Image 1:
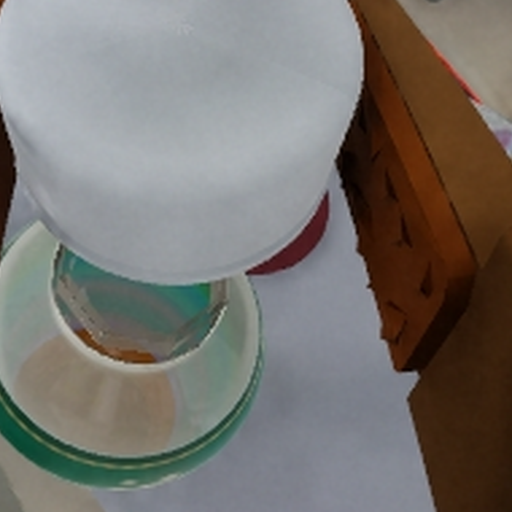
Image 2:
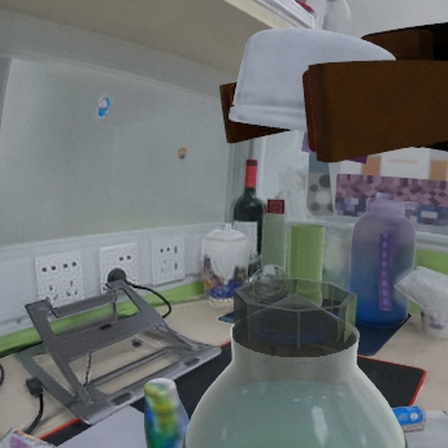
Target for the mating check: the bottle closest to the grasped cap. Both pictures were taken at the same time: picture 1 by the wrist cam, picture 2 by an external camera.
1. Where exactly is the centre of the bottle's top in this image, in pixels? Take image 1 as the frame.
[147, 258]
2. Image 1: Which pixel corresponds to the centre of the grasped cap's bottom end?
[174, 134]
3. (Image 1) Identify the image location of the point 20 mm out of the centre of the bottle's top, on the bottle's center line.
[171, 194]
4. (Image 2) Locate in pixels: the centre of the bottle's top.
[296, 291]
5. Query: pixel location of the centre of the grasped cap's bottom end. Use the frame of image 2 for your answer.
[308, 130]
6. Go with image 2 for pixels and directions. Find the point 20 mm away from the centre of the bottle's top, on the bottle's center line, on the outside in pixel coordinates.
[301, 191]
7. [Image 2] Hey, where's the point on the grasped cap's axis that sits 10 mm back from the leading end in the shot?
[317, 79]
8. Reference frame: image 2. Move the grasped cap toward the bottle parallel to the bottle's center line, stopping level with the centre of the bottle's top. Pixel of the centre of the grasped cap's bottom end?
[297, 294]
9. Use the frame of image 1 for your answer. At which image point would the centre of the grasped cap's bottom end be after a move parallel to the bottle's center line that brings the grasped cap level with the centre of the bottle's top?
[135, 253]
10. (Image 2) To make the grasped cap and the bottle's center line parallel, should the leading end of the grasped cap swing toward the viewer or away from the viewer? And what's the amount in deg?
8 deg toward
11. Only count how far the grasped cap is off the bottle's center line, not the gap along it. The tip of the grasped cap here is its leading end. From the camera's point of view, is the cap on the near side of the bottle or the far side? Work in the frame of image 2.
The near side.
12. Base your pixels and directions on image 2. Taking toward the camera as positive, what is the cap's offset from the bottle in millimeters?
1.7 mm
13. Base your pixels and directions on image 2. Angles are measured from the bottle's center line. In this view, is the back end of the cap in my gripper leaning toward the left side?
No
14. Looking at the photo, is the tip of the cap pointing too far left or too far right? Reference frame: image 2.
It's pointing too far left.
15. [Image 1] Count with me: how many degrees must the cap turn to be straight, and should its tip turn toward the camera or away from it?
2 degrees, toward the camera.
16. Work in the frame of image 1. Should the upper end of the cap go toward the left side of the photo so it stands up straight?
No
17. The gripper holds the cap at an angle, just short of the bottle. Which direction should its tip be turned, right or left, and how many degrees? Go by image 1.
Left, 8 degrees
